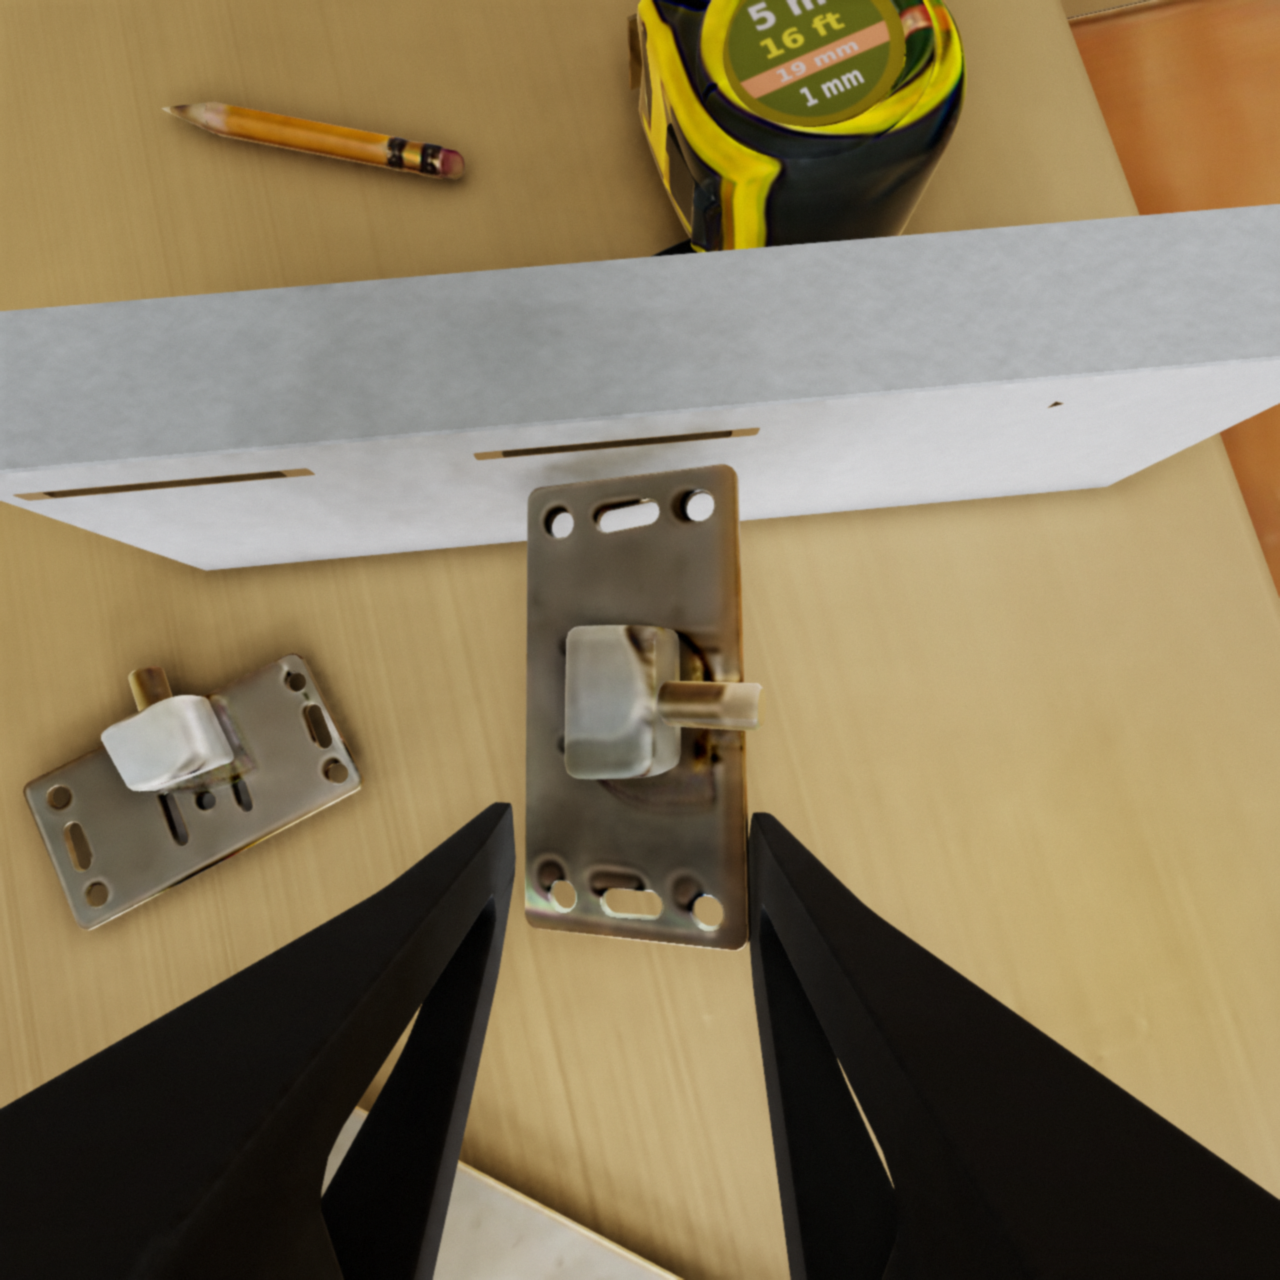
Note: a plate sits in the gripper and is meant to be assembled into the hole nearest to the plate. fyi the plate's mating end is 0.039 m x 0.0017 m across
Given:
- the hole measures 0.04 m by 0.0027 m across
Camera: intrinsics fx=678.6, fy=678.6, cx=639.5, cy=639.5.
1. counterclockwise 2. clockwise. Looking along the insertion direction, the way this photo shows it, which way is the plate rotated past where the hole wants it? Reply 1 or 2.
1

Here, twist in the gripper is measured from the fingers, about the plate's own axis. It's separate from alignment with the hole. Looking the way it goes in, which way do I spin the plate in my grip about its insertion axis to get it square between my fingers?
Clockwise

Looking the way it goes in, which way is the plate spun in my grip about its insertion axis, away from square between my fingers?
Counterclockwise

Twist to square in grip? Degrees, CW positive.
+22°

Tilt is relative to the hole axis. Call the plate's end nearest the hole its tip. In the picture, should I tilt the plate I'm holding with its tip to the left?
Yes

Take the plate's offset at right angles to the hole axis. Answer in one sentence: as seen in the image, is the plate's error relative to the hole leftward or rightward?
Its error is rightward.
